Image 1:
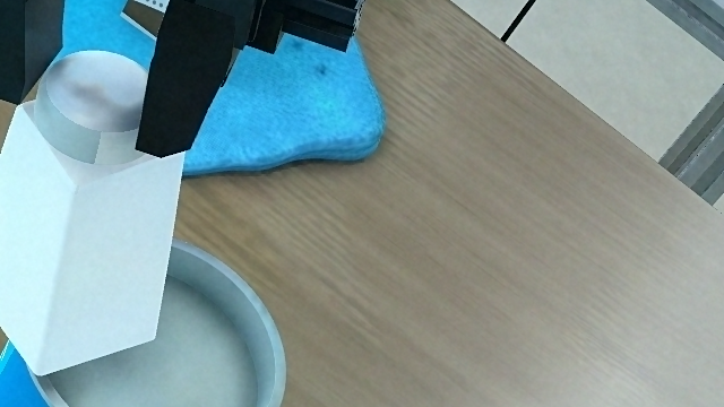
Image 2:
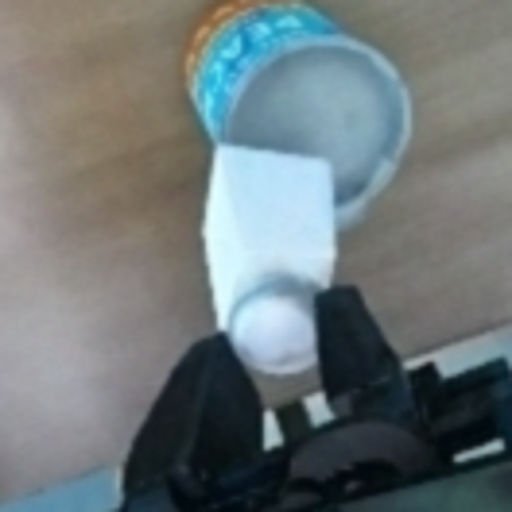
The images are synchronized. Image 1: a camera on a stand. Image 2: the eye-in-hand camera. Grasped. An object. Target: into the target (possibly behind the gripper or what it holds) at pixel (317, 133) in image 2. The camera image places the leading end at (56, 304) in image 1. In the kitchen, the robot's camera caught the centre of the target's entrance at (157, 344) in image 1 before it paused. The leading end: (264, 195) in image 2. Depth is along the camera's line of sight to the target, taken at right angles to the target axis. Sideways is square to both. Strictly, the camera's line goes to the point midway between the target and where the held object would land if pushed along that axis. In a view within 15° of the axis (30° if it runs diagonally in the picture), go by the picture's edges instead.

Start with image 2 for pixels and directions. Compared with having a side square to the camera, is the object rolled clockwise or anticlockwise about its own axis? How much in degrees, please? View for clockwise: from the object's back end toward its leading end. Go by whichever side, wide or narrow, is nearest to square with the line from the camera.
Clockwise, 19°
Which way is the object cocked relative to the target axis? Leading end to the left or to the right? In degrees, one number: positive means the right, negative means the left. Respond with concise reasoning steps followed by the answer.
Leading end at (264, 195)
50 mm back along its center line: (278, 282)
If it were straight, that would be at (307, 274)
The difference has a component of 29.2 px to the left
At about 3.56 px/mm, that's 29.2 / 3.56 = 8.2 mm
Its back end leans asin(8.2 / 50) = 9° that way, so its leading end points to the right
So: +9
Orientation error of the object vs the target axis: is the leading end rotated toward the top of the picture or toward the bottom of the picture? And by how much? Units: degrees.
Up, 2°
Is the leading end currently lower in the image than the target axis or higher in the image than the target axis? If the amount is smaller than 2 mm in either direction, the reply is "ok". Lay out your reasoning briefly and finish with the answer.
Leading end at (264, 195), target at (317, 133)
Gap along the axis ≈ 5.1 mm
Pushed straight in, it lands at (260, 188)
Its miss has a component of 48.7 px toward the bottom of the picture
Scale that way ≈ 2.71 px/mm
Offset = 48.7 / 2.71 = 18.0 mm
So: Lower
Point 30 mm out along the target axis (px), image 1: (199, 276)
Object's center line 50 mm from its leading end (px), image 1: (93, 158)
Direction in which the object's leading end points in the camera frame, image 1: [-0.26, 0.67, 0.69]
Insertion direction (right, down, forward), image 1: [-0.40, 0.57, 0.72]
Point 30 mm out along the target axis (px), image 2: (347, 170)
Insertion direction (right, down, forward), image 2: [-0.26, -0.39, 0.88]
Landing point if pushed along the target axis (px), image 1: (50, 315)
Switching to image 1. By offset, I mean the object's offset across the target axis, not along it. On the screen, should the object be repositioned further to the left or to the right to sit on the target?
It should be repositioned further to the right.
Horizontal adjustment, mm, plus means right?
25.4 mm
